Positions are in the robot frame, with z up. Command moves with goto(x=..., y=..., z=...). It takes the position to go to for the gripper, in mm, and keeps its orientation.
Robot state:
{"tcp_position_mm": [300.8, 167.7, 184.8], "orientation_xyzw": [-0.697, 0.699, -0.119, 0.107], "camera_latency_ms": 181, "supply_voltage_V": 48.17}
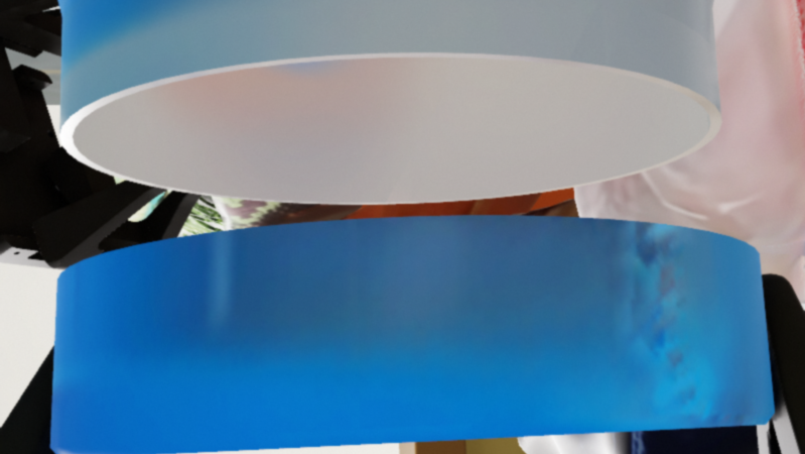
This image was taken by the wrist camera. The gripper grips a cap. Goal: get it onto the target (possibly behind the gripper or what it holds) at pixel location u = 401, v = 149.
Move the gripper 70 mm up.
goto(x=300.8, y=167.7, z=254.8)
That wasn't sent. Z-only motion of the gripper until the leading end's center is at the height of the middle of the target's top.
goto(x=300.8, y=167.7, z=170.0)
